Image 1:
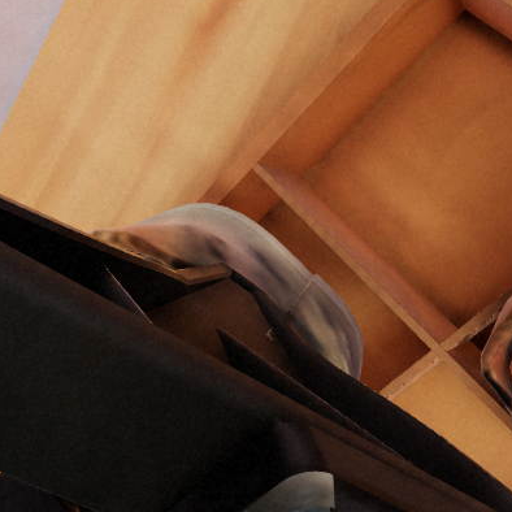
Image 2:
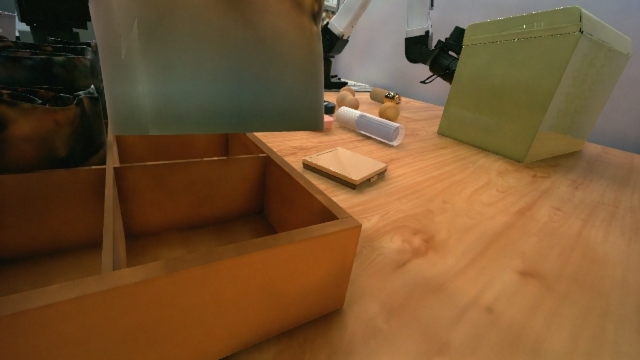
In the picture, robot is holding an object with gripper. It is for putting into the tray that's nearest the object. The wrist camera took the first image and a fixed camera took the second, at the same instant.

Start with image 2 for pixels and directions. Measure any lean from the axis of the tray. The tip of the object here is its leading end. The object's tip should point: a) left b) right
a
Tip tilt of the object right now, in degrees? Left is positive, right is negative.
-3°
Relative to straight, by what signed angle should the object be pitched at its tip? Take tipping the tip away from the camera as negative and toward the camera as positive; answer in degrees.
-16°
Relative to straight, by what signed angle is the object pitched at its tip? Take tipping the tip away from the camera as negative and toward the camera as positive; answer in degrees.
+16°
